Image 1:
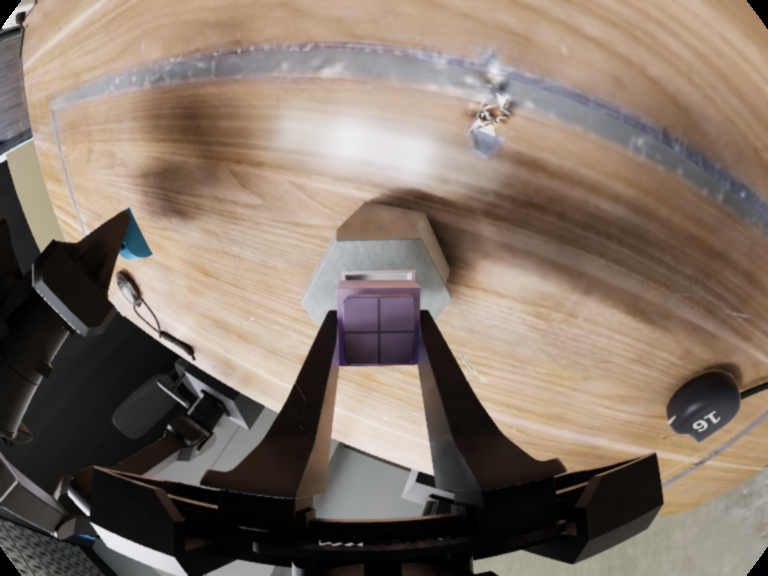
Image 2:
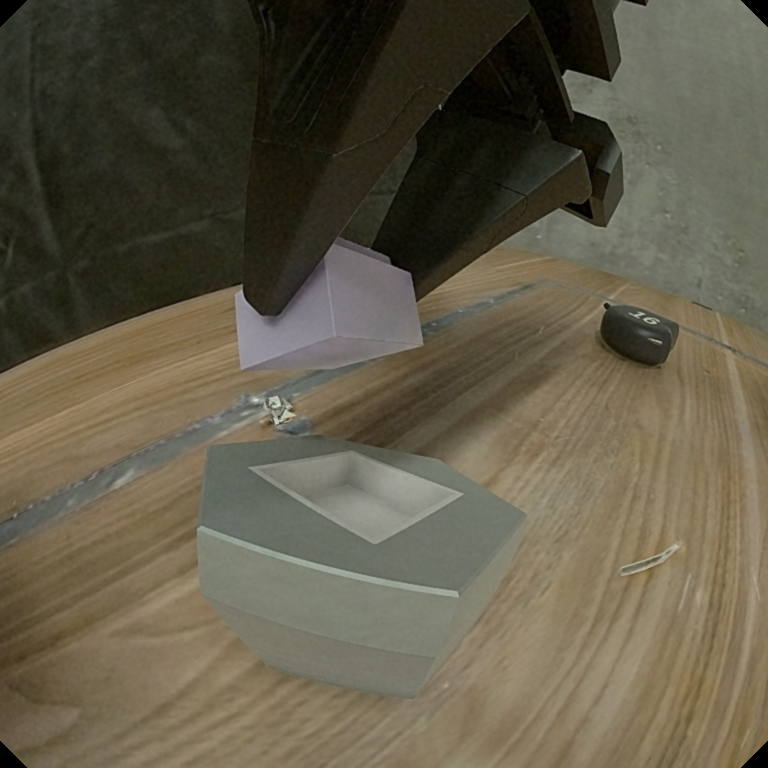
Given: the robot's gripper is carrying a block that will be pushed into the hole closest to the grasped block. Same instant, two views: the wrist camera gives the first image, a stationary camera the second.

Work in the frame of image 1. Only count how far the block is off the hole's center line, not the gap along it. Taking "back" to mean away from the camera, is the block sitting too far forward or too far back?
too far forward
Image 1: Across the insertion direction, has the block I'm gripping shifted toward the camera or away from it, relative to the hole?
It has shifted toward the camera.
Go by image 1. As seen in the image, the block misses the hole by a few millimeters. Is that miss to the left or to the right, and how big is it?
To the left, 1.6 mm
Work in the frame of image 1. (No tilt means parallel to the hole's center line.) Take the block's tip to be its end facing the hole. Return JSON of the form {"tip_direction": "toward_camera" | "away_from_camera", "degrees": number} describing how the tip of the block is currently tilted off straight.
{"tip_direction": "away_from_camera", "degrees": 21.1}
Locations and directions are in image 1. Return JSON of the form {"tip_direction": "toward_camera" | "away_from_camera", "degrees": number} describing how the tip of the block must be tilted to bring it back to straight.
{"tip_direction": "toward_camera", "degrees": 21.1}
